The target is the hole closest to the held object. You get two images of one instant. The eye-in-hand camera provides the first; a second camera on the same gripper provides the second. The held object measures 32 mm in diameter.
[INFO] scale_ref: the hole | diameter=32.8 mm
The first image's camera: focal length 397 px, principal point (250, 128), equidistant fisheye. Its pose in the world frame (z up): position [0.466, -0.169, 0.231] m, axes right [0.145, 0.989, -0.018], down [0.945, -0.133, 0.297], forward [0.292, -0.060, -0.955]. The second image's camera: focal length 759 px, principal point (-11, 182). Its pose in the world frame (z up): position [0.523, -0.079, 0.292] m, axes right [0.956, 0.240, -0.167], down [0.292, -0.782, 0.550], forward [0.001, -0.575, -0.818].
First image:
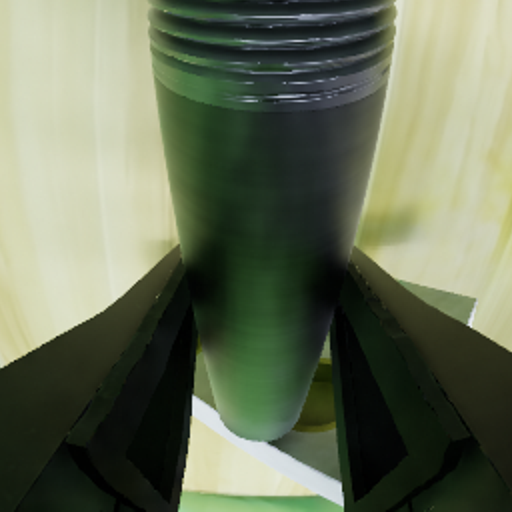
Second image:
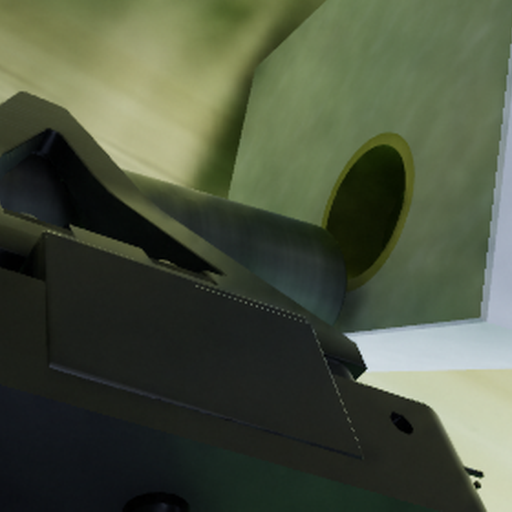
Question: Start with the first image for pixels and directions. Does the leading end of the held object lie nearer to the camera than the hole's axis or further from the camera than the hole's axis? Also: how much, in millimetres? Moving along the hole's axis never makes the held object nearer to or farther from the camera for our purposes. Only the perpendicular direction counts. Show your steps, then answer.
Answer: The first image: leading end at (259, 404), hole at (314, 393)
The second image: leading end at (297, 288), hole at (361, 211)
Let g be the gap along the axis, d the offset away from the first image's camera, and s the offset to the right in the first image
s ≈ -21.9 mm
In the first image it looks -2.9 mm out along the axis: 0.56 g + 0.82 d + 0.1 s = -2.9
In the second image it looks 7.6 mm out along the axis: 0.9 g + 0.39 d - 0.18 s = 7.6
Solving: g = 6.3 mm, d = -5.2 mm
So: Nearer, 5.2 mm

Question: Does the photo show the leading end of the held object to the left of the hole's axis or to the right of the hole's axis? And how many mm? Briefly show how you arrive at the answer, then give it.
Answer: Leading end at (259, 404), hole at (314, 393)
Gap along the axis ≈ 6.3 mm
Pushed straight in, it lands at (261, 412)
Its miss has a component of 55.8 px to the left
Scale that way ≈ 2.55 px/mm
Offset = 55.8 / 2.55 = 21.9 mm
So: Left, 21.9 mm

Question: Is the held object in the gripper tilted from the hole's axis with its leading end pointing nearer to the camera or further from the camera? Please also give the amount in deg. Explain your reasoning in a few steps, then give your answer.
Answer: If it were straight, the held object would be seen about 34° from end-on
It's seen about 18° from end-on
Its tail end leans 34 - 18 = 16° nearer to the camera, so its leading end points further from the camera
So: Further, 16°

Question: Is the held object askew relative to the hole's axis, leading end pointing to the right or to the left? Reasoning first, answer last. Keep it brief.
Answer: Leading end at (259, 404)
50 mm back along its center line: (261, 351)
If it were straight, that would be at (237, 317)
The difference has a component of 20.6 px to the right
At about 3.45 px/mm, that's 20.6 / 3.45 = 6.0 mm
Its tail end leans asin(6.0 / 50) = 7° that way, so its leading end points to the left
So: Left
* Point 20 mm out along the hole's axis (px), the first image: (312, 364)
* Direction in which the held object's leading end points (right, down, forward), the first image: [0.00, 0.85, 0.53]
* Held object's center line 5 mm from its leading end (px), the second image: (280, 284)
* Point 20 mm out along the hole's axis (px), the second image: (279, 186)
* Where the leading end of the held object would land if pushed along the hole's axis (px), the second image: (322, 295)

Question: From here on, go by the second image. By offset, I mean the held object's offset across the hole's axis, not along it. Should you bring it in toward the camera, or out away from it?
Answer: In toward the camera

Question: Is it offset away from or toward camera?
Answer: Away
